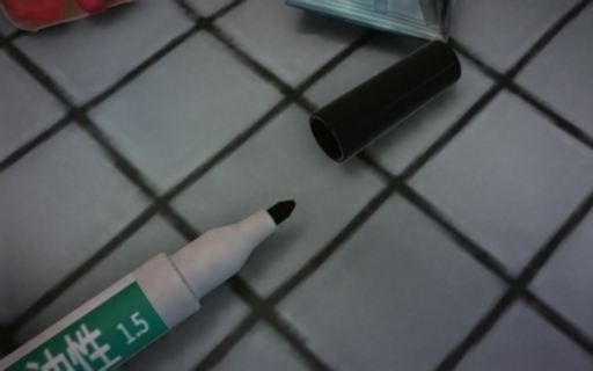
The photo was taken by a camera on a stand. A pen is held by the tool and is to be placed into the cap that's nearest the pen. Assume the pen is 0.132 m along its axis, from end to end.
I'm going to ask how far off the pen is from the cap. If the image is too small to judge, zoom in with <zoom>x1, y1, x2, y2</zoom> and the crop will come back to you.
<zoom>140, 0, 440, 300</zoom>
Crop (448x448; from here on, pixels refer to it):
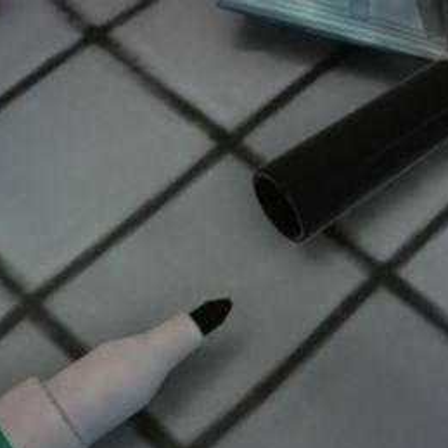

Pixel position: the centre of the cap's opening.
(277, 207)

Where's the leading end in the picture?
(230, 301)

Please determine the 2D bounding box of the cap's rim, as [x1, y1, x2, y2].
[256, 177, 299, 237]

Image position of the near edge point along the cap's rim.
(287, 199)

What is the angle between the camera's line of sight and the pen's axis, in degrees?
76°

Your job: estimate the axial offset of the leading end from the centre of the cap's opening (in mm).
18 mm

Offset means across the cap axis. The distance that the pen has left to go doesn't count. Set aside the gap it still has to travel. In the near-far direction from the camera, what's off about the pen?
It's too near the camera.

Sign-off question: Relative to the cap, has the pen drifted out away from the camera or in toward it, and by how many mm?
In toward the camera, 5 mm

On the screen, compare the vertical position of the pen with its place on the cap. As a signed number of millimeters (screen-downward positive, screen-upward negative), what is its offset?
+9 mm
